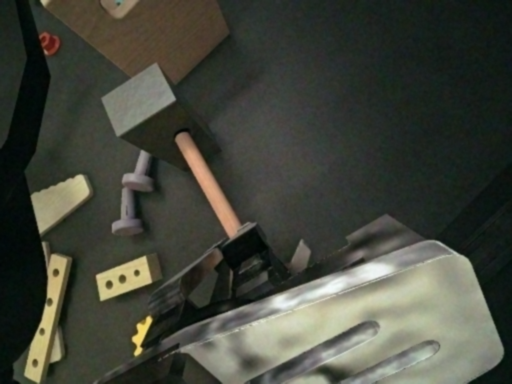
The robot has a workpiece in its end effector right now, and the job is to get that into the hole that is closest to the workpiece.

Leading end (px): (181, 136)
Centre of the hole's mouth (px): (183, 135)
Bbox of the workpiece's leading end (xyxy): [174, 131, 189, 141]
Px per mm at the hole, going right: 1.1
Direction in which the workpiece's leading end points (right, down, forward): [-0.51, -0.84, 0.18]
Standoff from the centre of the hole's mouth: 2.0 mm
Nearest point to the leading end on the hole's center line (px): (184, 136)
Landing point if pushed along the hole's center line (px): (181, 134)
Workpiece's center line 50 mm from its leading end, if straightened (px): (206, 183)
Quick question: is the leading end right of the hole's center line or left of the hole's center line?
Left
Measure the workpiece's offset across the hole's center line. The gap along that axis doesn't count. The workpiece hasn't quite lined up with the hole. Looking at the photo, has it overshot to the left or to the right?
It has overshot to the left.
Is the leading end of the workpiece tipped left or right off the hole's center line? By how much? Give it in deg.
Left, 2.5°
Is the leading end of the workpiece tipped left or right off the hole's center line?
Left
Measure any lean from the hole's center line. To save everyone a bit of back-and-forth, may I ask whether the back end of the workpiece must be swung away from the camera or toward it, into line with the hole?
Toward
